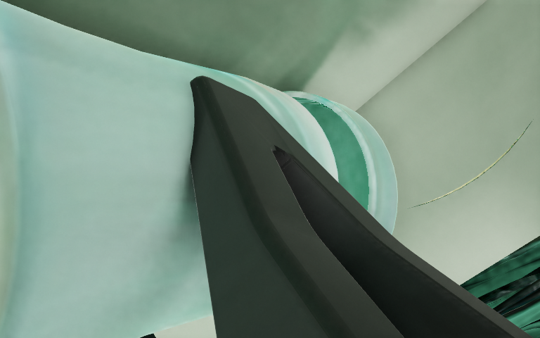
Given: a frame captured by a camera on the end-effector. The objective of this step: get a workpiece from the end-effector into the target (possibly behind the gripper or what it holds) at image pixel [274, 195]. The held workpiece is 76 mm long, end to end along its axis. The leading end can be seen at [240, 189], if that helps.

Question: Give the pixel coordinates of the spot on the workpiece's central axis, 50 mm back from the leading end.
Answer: [49, 194]
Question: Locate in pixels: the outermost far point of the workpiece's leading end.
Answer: [159, 173]
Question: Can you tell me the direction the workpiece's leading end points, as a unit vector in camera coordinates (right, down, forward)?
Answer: [0.49, 0.02, 0.87]
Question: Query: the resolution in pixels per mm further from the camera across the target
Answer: 3.5
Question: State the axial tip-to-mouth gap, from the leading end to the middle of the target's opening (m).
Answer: 0.010 m
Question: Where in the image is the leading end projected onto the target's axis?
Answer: [248, 189]
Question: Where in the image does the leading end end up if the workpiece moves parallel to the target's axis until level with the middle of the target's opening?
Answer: [266, 195]
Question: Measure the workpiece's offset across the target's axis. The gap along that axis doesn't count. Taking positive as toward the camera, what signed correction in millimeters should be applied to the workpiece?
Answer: +2 mm
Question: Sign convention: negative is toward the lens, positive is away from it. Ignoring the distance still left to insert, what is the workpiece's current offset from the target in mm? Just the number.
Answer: 2
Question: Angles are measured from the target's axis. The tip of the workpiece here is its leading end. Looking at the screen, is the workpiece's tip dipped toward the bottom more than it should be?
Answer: No
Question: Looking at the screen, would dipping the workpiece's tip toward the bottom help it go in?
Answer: Yes
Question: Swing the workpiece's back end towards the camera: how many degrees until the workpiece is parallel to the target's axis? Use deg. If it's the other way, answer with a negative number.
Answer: -7
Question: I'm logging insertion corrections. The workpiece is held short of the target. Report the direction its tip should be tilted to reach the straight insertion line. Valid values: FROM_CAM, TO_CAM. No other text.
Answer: TO_CAM
